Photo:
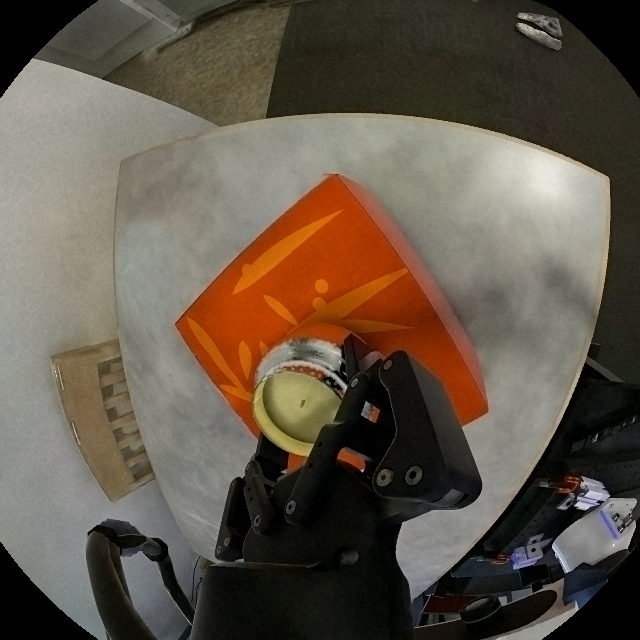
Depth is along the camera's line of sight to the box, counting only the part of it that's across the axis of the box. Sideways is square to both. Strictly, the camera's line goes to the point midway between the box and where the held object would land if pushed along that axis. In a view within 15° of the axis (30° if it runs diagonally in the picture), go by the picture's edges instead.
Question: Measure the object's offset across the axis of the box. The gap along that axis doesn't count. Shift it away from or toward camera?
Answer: Toward
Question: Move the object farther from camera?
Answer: No
